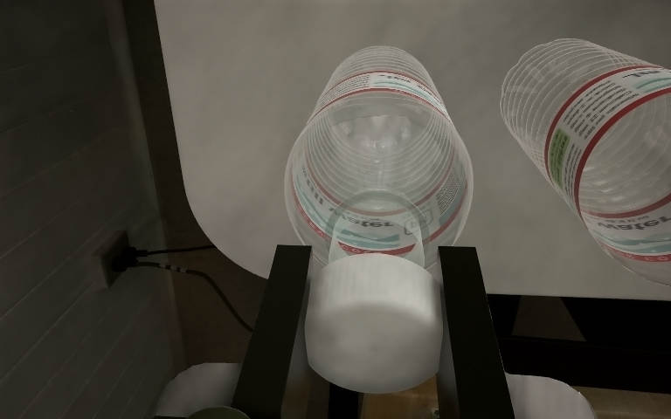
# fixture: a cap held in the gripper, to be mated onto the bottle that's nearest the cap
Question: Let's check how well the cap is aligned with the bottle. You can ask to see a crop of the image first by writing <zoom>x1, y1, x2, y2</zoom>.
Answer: <zoom>170, 30, 530, 390</zoom>
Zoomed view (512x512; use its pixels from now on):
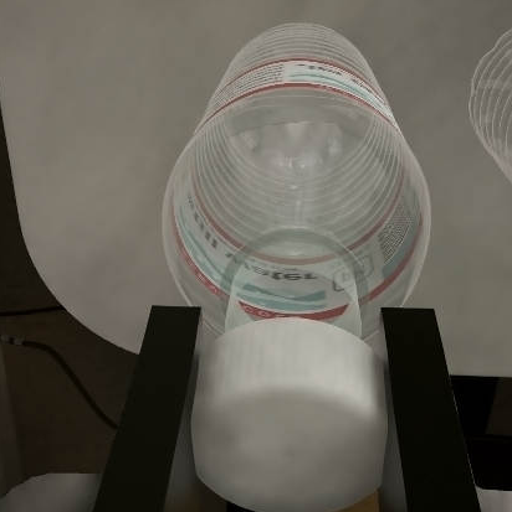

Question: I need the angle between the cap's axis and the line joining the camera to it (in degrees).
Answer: 47

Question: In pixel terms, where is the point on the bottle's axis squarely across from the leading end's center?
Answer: (289, 422)

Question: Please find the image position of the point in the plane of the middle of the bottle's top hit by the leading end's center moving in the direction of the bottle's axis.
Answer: (293, 275)

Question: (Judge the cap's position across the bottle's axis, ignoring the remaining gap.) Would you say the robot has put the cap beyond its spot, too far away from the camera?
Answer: No

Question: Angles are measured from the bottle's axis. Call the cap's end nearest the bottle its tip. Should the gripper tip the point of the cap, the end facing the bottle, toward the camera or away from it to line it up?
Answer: Away from it

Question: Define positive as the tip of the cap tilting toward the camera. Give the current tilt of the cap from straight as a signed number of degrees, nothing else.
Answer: 11

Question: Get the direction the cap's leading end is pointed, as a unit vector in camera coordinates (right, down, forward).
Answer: [0.08, -0.58, 0.81]

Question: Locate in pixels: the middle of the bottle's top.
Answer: (293, 299)

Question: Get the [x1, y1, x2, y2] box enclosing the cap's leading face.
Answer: [191, 318, 390, 456]

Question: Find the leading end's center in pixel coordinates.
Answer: (289, 392)

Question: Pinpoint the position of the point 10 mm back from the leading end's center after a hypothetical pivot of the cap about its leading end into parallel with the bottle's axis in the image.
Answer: (288, 439)

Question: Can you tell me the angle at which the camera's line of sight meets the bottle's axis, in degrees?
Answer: 29

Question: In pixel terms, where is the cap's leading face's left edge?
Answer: (191, 388)

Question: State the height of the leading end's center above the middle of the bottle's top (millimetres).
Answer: 36.5
